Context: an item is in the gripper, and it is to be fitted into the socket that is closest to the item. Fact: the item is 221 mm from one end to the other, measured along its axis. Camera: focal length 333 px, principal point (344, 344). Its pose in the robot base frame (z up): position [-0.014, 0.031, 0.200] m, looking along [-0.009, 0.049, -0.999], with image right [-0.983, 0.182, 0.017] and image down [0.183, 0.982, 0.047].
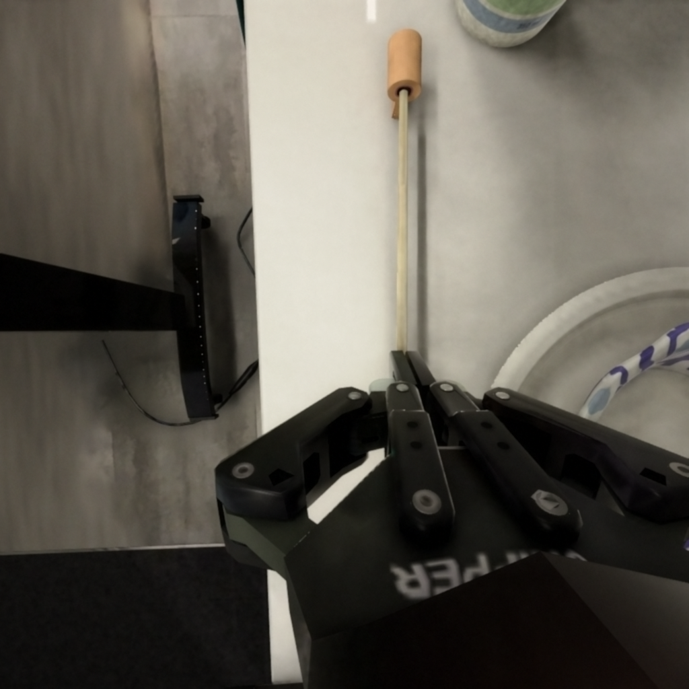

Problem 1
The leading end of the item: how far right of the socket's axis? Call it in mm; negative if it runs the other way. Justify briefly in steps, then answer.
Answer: Leading end at (403, 91), socket at (404, 91)
Gap along the axis ≈ 2.2 mm
Pushed straight in, it lands at (403, 87)
Its miss has a component of 0.4 px left
Scale that way ≈ 2.0 px/mm
Offset = 0.4 / 2.0 = 0.2 mm
So: -0.2
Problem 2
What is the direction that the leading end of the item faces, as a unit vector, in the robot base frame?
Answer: [-0.19, -0.98, -0.03]
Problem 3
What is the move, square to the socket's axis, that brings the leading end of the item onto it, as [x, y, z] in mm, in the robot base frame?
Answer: [-0.8, 0.2, -3.3]
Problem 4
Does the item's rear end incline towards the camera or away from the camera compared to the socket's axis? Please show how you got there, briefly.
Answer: If it were straight, the item would be seen about 56° from end-on
It's seen about 54° from end-on
Its rear end leans 56 - 54 = 2° towards the camera, so its leading end points away from the camera
So: towards
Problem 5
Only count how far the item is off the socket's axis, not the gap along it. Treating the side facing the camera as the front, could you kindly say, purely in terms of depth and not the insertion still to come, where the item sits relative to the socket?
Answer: In front of it
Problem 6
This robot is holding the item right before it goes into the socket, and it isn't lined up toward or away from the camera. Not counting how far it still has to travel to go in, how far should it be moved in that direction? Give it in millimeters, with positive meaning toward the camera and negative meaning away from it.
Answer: -3.4 mm
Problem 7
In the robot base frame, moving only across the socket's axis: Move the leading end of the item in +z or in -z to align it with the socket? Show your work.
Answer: Move right ≈ 0.2 mm, along [-0.97, 0.18, 0.18]
Move away from the camera ≈ 3.4 mm, along [-0.18, 0.03, -0.98]
z: 0.2 × 0.18 + 3.4 × -0.98 = -3.3 mm
So: -z
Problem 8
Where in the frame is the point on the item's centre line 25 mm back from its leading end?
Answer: (403, 141)
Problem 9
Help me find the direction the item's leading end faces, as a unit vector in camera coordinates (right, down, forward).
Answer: [0.00, -1.00, -0.02]
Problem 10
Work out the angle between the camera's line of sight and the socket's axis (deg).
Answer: 56
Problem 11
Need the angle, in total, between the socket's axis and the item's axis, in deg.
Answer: 2
